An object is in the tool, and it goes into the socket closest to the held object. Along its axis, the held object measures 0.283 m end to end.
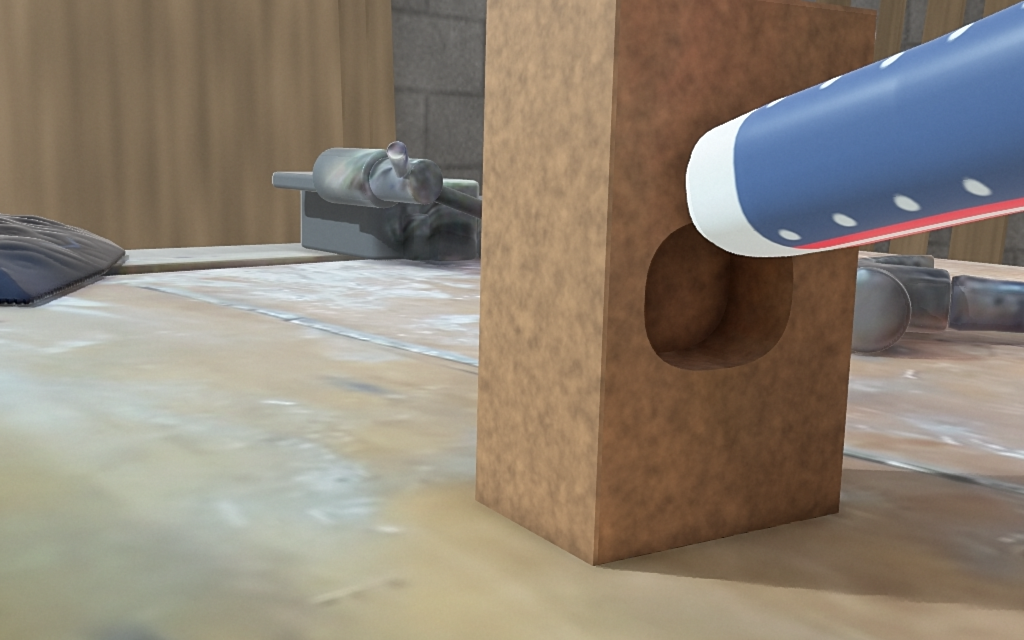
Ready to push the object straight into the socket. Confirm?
Not yet. Tilt the object's tail end 12 degrees down in the image and 9 degrees farther from the camera, pivoting on its leading end. Shift the object 17.5 mm down in the image and 6.5 mm farther from the camera. Then slide it straight in.
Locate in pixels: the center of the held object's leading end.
(749, 194)
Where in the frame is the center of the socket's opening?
(722, 294)
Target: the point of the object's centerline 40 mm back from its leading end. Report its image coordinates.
(931, 140)
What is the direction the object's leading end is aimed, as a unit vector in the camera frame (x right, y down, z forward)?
[-0.41, 0.08, 0.91]
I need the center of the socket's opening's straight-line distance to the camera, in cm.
20.2 cm
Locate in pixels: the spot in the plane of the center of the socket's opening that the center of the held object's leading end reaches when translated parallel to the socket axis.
(709, 191)
